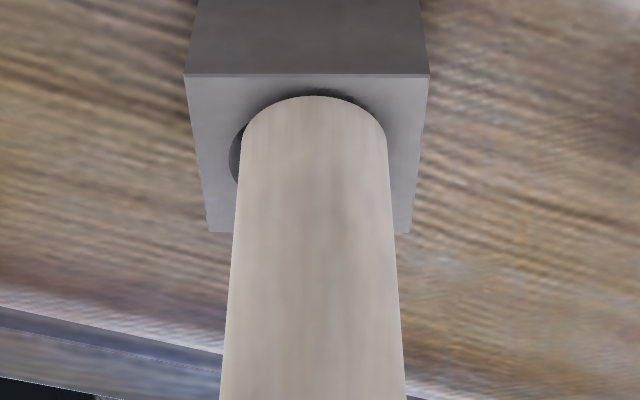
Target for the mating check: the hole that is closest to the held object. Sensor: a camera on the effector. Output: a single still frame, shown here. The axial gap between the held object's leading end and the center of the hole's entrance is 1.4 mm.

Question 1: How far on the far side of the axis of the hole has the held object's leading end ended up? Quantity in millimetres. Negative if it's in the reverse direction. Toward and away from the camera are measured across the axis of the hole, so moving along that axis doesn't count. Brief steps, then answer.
Leading end at (314, 148), hole at (301, 163)
Gap along the axis ≈ 1.4 mm
Pushed straight in, it lands at (314, 144)
Its miss has a component of 19.8 px to the near side
Scale that way ≈ 3.48 px/mm
Offset = 19.8 / 3.48 = 5.7 mm
Final answer: -5.7

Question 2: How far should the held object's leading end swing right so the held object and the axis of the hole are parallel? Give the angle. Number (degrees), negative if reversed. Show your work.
Leading end at (314, 148)
50 mm back along its center line: (311, 370)
If it were straight, that would be at (310, 358)
The difference has a component of 1.8 px right
At about 6.11 px/mm, that's 1.8 / 6.11 = 0.3 mm
Its back end leans asin(0.3 / 50) = 0° that way
Final answer: 0

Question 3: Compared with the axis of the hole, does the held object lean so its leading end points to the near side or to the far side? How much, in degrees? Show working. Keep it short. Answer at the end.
If it were straight, the held object would be seen about 42° from end-on
It's seen about 47° from end-on
Its back end leans 47 - 42 = 5° to the far side, so its leading end points to the near side
Final answer: 5 deg to the near side

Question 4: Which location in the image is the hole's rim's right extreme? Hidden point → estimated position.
(374, 165)

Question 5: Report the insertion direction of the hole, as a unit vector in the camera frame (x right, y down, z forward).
[0.01, -0.72, 0.69]

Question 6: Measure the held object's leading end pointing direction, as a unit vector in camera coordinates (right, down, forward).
[0.00, -0.78, 0.63]

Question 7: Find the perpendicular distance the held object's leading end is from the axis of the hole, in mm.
6.3
